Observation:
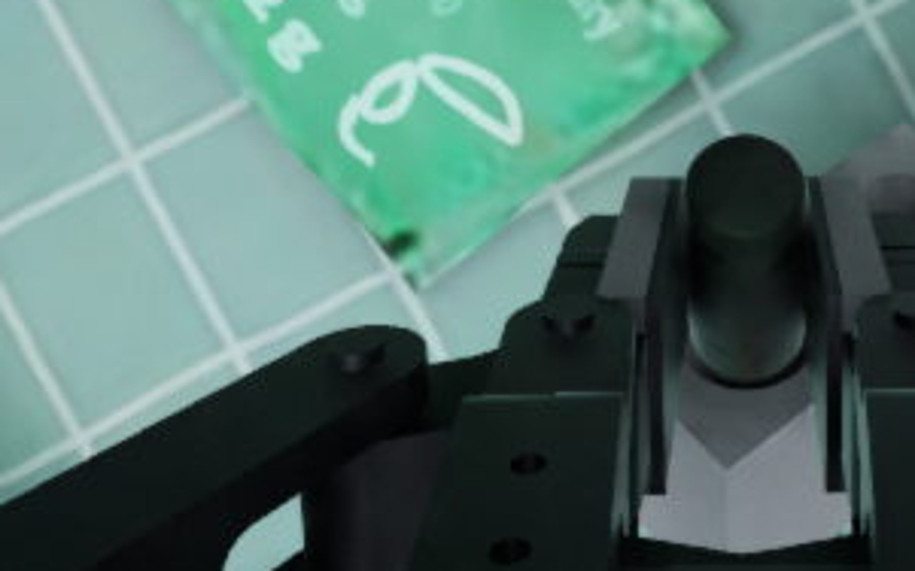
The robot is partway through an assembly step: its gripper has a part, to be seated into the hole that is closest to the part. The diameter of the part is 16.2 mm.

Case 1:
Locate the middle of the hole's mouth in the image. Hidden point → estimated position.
(746,330)

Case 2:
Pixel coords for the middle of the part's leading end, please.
(747,324)

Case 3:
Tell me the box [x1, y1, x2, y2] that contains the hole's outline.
[675, 276, 818, 390]

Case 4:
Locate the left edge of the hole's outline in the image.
(675,331)

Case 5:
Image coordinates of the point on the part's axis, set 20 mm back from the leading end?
(746,264)

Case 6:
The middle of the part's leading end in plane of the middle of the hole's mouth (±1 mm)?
no

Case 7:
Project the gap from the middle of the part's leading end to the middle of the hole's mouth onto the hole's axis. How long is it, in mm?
13.2 mm

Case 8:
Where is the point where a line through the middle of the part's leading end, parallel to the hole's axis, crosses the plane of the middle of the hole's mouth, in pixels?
(747,385)

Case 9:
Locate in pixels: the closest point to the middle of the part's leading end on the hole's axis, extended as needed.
(746,270)

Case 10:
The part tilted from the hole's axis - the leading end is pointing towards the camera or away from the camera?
away

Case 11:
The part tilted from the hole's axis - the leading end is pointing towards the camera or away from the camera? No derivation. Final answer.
away

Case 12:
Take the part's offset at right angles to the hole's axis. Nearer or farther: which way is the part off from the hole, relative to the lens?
Nearer

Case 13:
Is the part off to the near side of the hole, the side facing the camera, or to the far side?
near

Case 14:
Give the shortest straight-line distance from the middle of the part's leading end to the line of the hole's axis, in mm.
10.1
